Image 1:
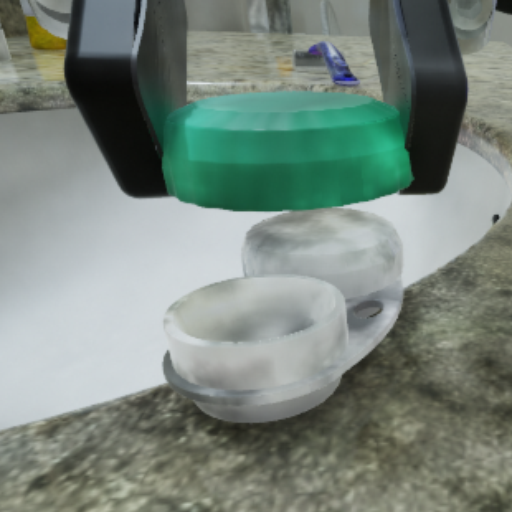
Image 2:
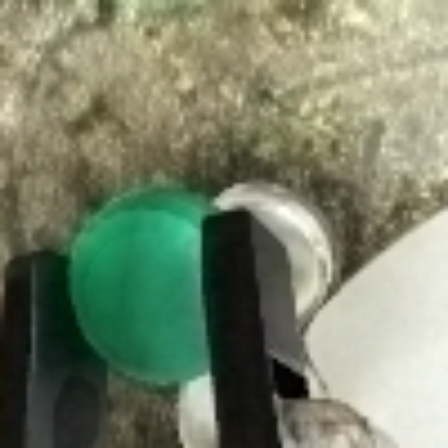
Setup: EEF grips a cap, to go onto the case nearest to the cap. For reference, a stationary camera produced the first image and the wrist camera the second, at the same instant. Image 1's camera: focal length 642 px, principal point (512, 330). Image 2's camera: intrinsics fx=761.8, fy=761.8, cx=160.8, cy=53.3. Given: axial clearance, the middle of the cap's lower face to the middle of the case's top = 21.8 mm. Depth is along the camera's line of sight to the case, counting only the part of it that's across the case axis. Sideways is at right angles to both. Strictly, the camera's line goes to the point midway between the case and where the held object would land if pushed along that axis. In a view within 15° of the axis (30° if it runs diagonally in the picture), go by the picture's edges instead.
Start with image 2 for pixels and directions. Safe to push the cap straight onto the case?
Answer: Not yet. Move the cap 10.5 mm right and 4.9 mm toward the bottom of the picture. Then push it straight on.
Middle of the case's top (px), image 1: (257, 305)
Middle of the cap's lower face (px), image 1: (297, 180)
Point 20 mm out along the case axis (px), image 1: (237, 180)
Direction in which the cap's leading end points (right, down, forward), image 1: [-0.01, 0.90, 0.44]
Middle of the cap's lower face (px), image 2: (168, 276)
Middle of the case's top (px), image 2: (256, 268)
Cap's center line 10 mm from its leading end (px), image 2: (149, 300)
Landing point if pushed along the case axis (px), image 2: (204, 237)
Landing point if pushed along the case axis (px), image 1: (313, 323)
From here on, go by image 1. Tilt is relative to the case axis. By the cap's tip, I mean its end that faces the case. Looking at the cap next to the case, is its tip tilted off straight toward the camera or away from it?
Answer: Its tip is tilted off toward the camera.
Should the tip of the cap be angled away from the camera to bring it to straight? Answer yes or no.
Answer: yes
